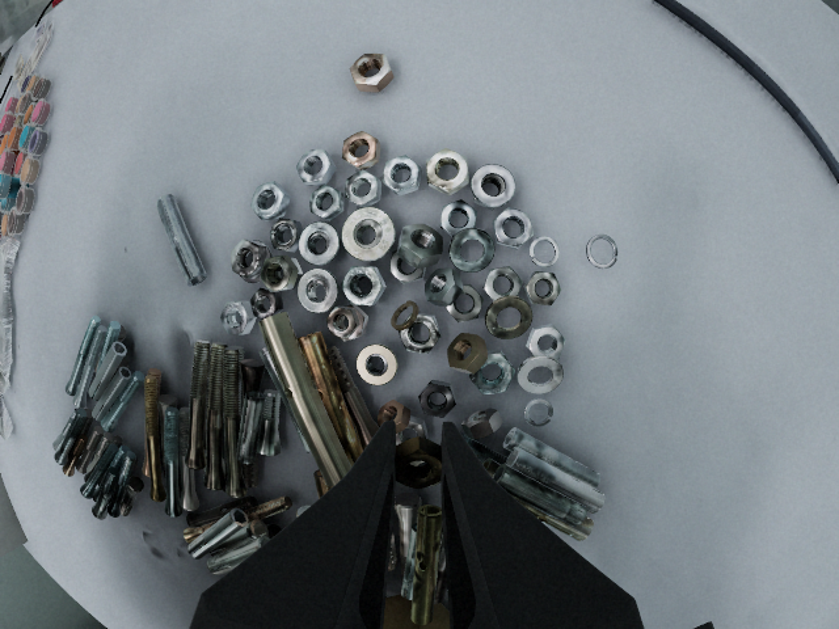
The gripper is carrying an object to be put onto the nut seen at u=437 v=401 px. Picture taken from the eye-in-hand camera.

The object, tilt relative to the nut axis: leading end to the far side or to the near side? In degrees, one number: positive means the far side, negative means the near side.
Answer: -13

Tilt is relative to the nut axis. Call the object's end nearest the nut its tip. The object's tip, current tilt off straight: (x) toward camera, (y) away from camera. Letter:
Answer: x

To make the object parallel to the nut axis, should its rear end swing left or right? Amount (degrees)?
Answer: 12 degrees left

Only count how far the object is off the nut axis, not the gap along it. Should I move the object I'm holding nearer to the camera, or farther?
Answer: I should move it nearer.

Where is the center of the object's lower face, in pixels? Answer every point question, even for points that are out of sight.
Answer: x=418, y=455

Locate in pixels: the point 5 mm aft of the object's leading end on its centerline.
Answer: x=418, y=466

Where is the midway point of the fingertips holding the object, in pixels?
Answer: x=418, y=436

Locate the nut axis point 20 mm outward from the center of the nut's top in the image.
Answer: x=431, y=419

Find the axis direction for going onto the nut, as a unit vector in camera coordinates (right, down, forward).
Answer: [0.13, -0.07, 0.99]

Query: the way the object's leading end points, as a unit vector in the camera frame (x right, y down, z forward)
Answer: [-0.01, -0.34, 0.94]

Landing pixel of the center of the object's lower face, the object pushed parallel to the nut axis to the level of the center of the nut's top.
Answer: x=427, y=425
